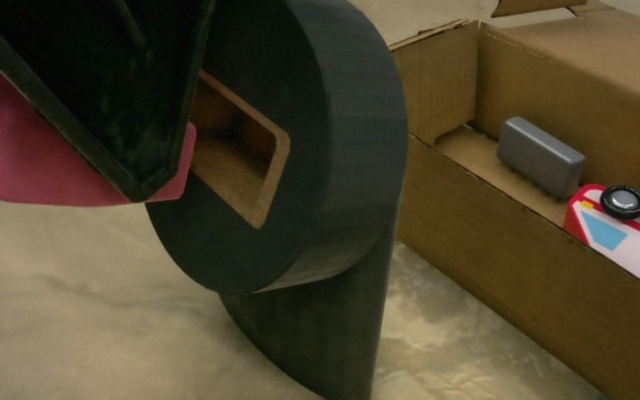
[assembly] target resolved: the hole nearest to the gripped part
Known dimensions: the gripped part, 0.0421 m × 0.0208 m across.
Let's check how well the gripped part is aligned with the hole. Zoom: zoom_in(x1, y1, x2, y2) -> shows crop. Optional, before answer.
zoom_in(0, 0, 390, 390)
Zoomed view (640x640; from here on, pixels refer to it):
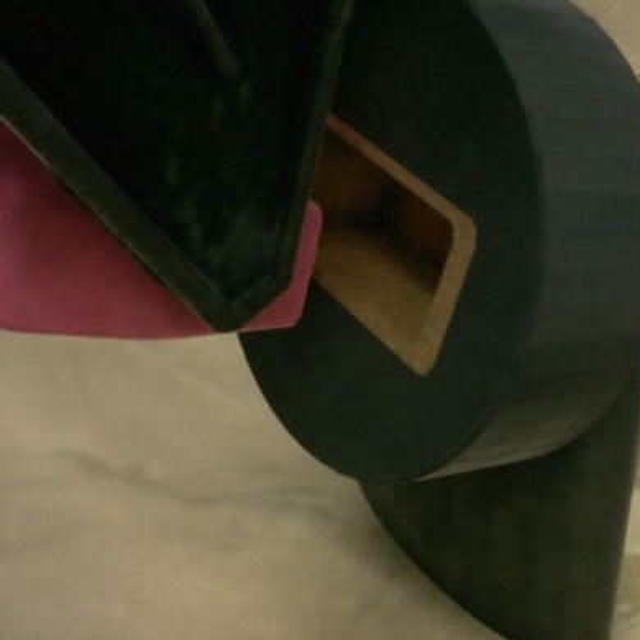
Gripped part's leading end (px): [246, 211]
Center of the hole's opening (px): [355, 225]
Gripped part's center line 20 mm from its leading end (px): [126, 214]
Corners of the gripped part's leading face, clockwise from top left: [196, 102], [329, 208], [301, 330], [176, 213]
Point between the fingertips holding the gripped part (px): [216, 191]
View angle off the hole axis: 52.7°
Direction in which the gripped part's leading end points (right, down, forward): [0.72, -0.09, 0.68]
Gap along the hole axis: 10.7 mm
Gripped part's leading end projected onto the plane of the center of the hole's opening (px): [302, 212]
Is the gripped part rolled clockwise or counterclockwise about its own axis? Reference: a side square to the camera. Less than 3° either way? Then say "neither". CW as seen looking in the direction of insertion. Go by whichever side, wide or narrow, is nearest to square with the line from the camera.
Clockwise
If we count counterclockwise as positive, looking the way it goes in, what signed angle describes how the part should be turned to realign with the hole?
-1.7°
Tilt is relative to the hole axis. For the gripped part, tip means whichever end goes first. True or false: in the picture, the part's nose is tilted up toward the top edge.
True
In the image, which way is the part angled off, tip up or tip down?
Tip up
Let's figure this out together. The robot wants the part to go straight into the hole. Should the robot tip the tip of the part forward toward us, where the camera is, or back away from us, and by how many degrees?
Back away from us, 1.7 degrees.
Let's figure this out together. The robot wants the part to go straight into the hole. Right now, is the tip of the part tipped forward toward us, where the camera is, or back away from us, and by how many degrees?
Forward toward us, 1.7 degrees.
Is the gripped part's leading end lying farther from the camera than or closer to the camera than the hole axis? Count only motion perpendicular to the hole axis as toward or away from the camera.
Farther
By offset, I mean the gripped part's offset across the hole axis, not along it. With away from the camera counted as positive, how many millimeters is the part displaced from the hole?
14.3 mm
